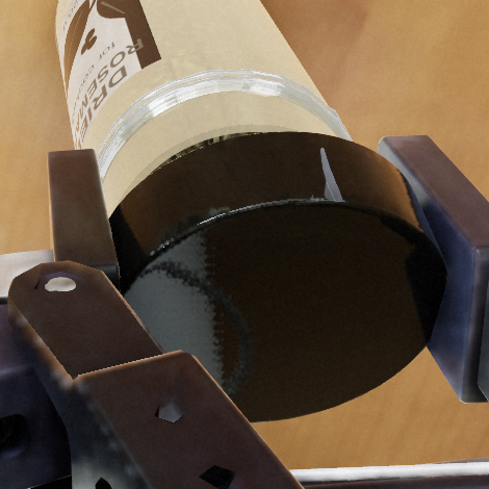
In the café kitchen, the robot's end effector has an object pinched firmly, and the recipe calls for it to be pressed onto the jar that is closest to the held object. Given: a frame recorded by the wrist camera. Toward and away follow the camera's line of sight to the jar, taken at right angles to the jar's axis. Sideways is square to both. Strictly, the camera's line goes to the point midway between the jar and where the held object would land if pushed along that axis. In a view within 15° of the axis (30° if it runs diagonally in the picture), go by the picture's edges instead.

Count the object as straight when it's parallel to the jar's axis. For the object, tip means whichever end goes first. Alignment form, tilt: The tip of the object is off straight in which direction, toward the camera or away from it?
The tip is off straight by 13.6° toward the camera.
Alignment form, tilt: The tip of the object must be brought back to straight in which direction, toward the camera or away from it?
The tip must be brought back 13.6° away from the camera.
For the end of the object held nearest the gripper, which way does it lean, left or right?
left
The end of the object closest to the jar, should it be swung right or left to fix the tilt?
It should be swung left.
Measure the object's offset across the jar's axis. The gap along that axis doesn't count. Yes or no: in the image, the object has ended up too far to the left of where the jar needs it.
No
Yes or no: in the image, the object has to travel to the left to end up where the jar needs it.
Yes
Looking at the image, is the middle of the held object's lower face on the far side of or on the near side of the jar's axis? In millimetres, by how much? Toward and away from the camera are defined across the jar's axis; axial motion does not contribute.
Near side, 3.3 mm
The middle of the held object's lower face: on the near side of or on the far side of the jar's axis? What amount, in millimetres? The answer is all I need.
Near side, 3.3 mm
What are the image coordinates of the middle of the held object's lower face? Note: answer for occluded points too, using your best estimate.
(256, 251)
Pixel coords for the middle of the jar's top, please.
(241, 245)
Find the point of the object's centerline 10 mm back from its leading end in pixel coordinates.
(273, 308)
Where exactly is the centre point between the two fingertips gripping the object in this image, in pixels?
(233, 200)
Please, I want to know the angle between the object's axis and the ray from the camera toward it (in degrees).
49.8°
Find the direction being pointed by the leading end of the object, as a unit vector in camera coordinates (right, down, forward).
[-0.06, -0.62, 0.79]
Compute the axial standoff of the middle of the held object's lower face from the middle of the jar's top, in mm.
7.1 mm
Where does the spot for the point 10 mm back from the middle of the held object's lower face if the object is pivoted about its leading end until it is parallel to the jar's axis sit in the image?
(274, 294)
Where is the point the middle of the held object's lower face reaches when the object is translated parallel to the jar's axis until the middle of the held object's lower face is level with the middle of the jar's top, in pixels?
(245, 223)
